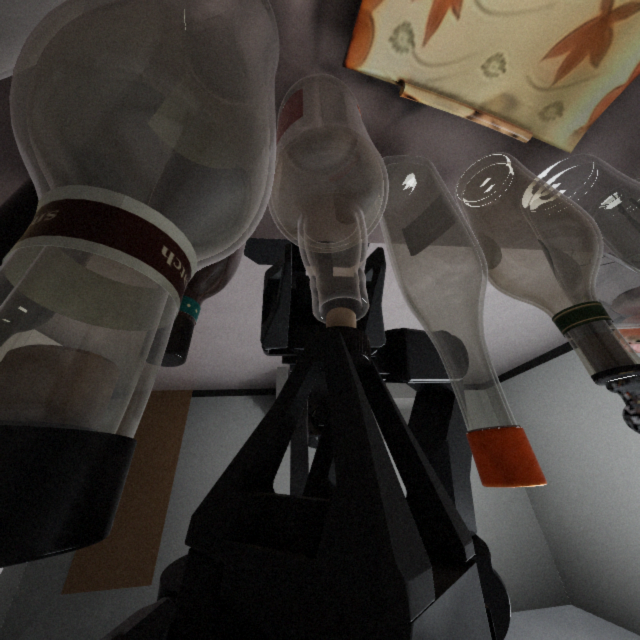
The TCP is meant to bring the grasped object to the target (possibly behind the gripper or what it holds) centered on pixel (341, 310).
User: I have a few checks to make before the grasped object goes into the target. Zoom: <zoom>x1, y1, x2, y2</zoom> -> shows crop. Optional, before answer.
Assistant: <zoom>300, 260, 400, 360</zoom>
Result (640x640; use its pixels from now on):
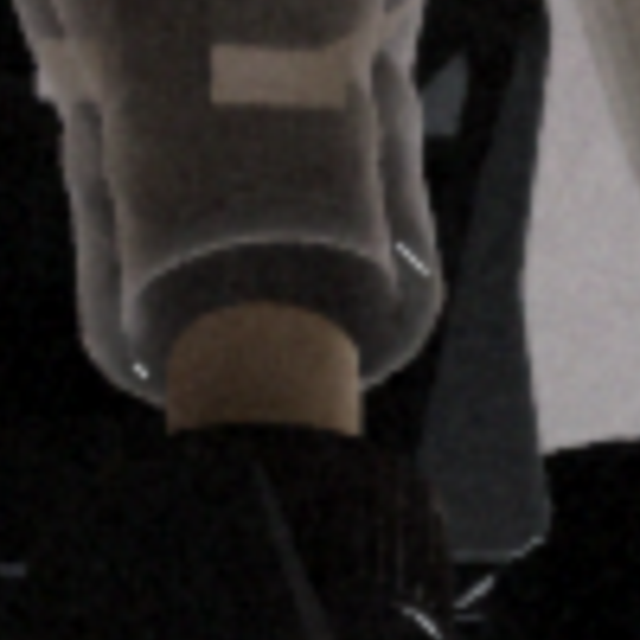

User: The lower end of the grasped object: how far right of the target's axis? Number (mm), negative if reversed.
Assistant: -0.2

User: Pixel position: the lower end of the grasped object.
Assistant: (263, 353)

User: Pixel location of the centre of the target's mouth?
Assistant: (262, 325)

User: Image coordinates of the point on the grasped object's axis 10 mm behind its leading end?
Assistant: (262, 459)

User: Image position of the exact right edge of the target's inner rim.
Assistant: (402, 308)

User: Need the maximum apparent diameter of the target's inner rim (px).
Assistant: 279

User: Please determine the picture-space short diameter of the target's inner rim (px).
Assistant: 153

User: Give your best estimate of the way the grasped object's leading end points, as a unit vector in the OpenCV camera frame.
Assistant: [0.06, -0.83, 0.55]

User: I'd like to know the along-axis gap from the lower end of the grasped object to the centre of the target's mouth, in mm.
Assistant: 2.9

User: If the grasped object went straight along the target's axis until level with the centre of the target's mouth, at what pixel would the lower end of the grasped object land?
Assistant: (260, 324)

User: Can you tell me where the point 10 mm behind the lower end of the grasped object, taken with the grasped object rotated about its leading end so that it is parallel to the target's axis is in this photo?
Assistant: (276, 460)
